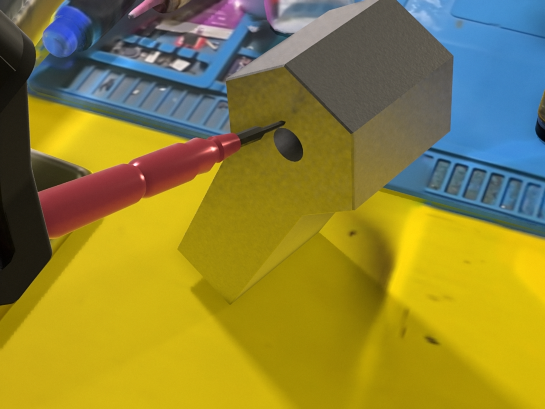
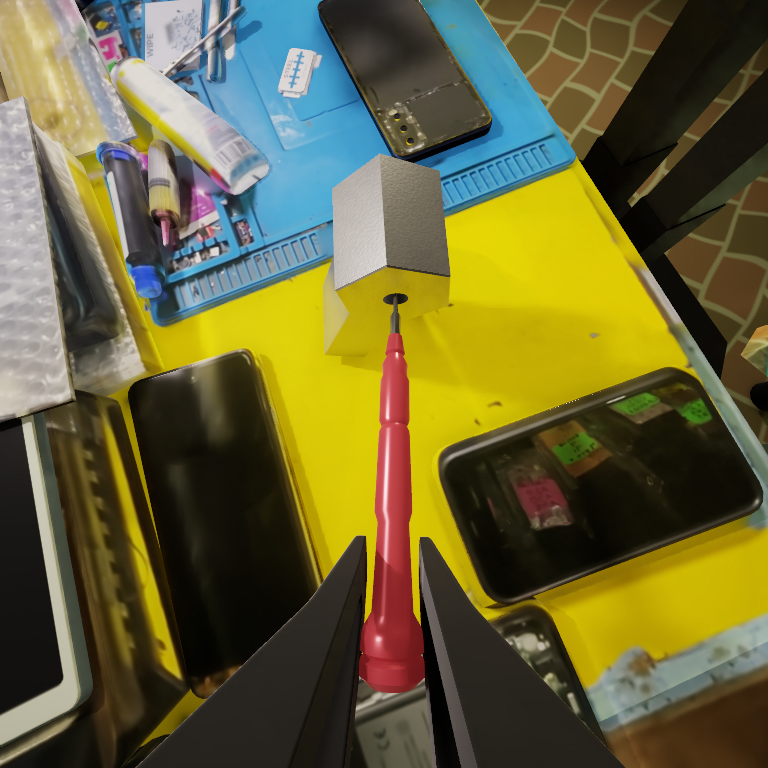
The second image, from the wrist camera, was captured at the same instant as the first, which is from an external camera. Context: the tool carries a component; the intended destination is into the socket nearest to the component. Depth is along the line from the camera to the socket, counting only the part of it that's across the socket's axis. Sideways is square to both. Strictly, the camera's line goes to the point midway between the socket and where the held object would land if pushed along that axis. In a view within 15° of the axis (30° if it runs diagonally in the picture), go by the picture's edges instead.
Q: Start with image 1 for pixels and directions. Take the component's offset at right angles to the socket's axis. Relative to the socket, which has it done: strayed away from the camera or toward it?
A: toward
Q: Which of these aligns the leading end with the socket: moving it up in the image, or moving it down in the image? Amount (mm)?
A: down, 5 mm
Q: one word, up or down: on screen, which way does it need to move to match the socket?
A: down
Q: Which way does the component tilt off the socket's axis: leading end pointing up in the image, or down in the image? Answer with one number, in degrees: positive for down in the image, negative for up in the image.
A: 10
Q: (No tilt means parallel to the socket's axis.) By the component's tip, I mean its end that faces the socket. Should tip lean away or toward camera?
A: toward
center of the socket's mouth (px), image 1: (288, 144)
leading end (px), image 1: (286, 121)
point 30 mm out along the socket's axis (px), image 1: (214, 199)
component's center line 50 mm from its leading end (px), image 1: (146, 176)
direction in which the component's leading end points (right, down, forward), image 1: [0.68, -0.31, 0.67]
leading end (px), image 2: (395, 292)
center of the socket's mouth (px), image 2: (395, 299)
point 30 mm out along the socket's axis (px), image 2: (400, 369)
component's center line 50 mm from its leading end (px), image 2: (394, 414)
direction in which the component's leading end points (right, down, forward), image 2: [0.02, -0.91, 0.41]
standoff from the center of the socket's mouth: 2 mm
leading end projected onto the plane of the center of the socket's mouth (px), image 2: (395, 288)
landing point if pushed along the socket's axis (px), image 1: (289, 119)
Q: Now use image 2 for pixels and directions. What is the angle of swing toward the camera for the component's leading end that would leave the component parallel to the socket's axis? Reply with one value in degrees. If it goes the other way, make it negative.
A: 12
